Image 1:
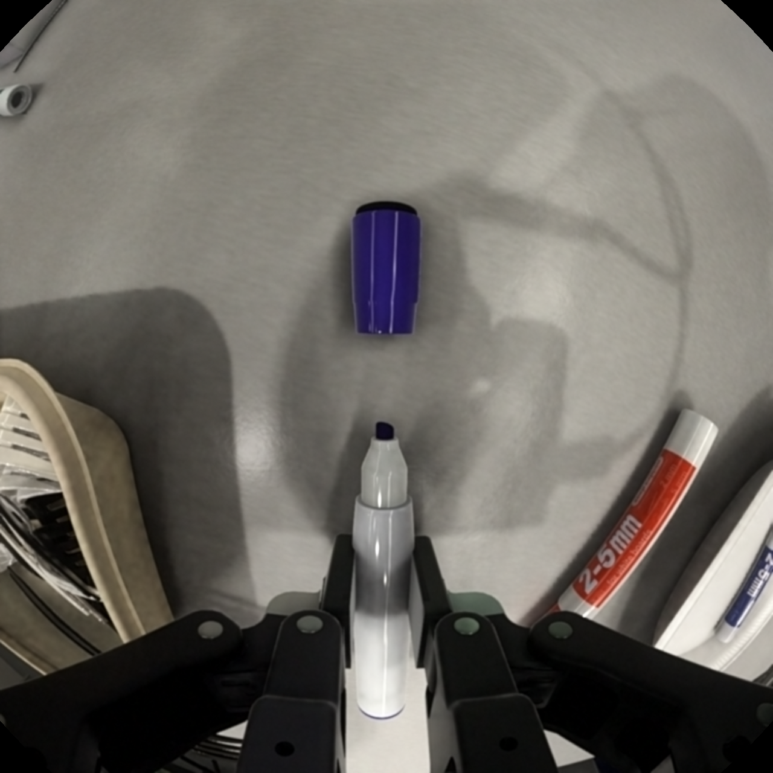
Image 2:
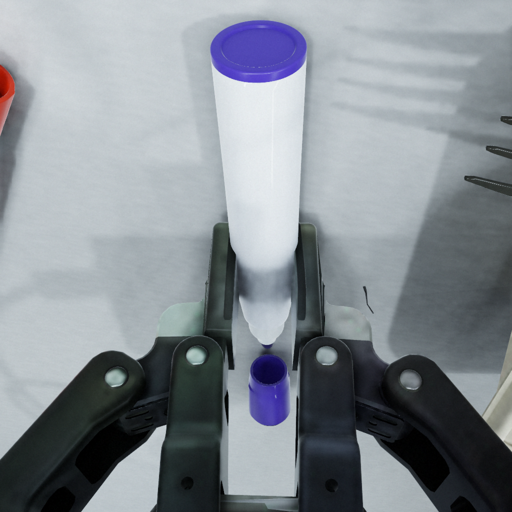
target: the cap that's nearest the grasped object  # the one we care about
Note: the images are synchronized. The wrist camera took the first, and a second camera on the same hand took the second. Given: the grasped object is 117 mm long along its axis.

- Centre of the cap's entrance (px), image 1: (384,333)
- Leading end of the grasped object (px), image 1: (383,420)
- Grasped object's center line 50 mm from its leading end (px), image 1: (381,583)
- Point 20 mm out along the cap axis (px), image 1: (384,410)
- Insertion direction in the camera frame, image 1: [0.01, -0.99, -0.16]
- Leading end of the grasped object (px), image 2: (268,345)
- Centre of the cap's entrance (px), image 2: (268,369)
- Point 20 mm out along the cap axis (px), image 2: (267,341)
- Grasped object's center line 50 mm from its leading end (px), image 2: (265,259)
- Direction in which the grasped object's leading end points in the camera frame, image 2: [0.03, 0.62, 0.79]
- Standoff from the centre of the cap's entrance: 21.9 mm
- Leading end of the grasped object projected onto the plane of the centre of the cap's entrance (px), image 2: (269,377)
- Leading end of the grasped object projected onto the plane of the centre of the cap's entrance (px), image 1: (384,333)
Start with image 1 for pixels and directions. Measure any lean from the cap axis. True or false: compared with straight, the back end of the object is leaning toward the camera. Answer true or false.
true
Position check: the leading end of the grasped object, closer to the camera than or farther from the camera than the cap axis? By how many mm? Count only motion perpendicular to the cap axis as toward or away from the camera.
Closer, 3.2 mm
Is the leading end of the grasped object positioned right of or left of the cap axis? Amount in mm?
Left, 0.1 mm
